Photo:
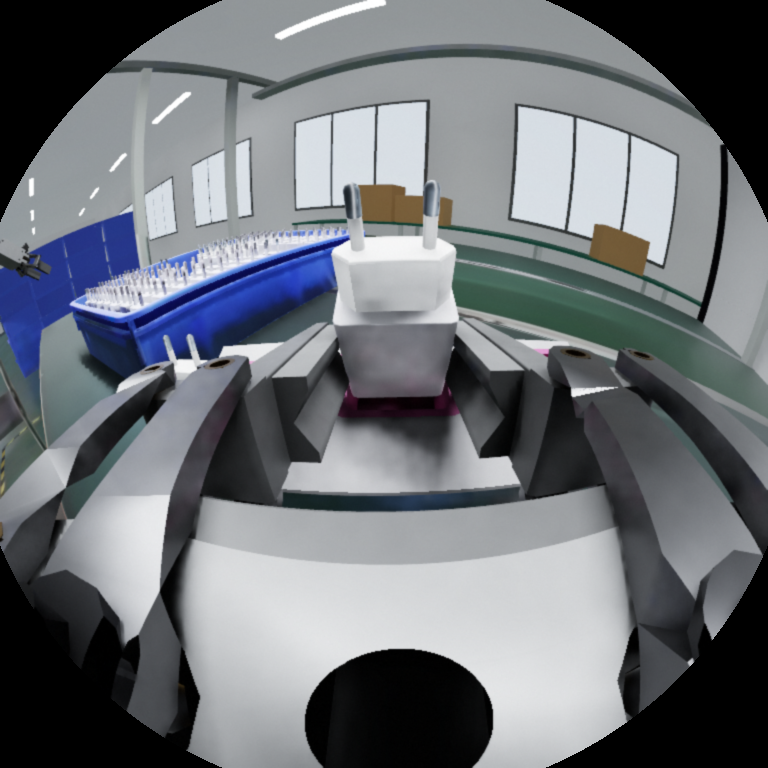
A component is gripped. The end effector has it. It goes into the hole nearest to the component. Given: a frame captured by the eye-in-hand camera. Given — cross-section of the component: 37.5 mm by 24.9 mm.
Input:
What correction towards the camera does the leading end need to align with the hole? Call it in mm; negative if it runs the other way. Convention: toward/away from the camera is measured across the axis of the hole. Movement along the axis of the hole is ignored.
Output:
+2.7

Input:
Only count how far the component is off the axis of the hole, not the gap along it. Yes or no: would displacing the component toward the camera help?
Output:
Yes

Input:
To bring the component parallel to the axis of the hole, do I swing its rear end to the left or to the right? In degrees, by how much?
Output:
right, 1 deg

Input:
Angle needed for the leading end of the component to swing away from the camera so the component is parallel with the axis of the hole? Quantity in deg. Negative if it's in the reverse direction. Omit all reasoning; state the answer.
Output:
-3

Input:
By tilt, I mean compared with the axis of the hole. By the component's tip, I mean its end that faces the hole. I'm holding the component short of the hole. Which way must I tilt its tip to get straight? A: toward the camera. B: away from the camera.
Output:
A
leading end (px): (396, 372)
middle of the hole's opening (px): (397, 379)
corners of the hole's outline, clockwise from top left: (350, 354), (442, 352), (451, 408), (345, 410)
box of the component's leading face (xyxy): [351, 349, 443, 398]
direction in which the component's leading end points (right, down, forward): [0.05, 0.54, 0.84]
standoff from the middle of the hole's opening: 1.0 mm
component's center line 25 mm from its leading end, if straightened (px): (397, 330)
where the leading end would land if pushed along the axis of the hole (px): (396, 374)
